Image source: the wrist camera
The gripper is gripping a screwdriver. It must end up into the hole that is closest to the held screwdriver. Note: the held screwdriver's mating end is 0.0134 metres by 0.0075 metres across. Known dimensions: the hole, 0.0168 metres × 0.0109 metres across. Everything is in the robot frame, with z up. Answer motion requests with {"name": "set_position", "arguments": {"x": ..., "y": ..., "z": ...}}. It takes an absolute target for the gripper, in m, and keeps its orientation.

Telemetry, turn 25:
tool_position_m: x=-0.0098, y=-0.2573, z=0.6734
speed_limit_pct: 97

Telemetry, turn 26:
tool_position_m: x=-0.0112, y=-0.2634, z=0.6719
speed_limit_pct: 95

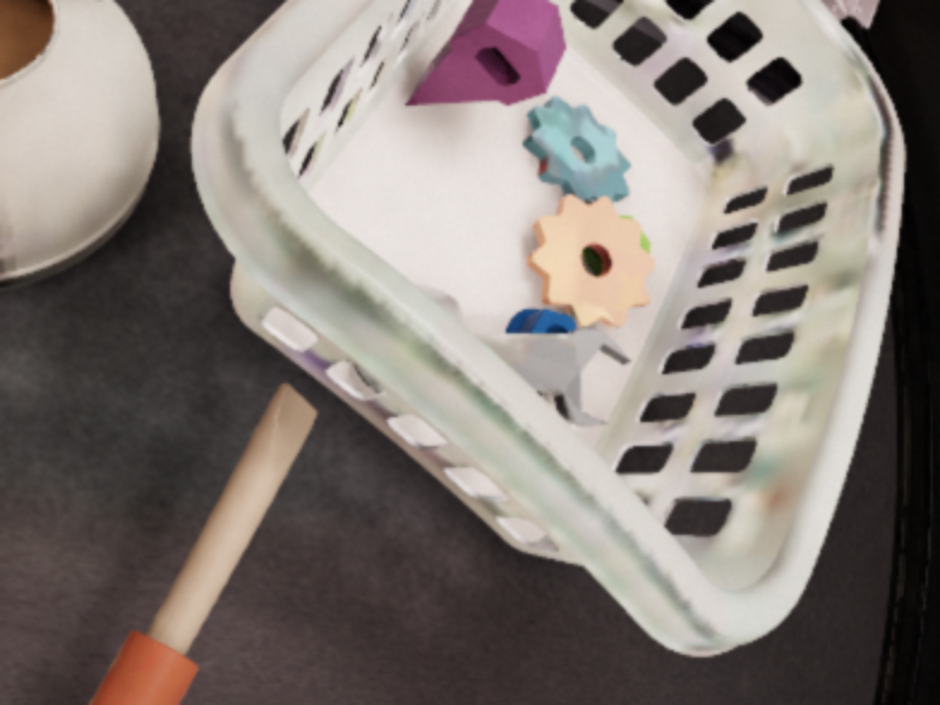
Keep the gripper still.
{"name": "set_position", "arguments": {"x": -0.0112, "y": -0.2634, "z": 0.6719}}
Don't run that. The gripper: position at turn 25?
x=-0.0098, y=-0.2573, z=0.6734
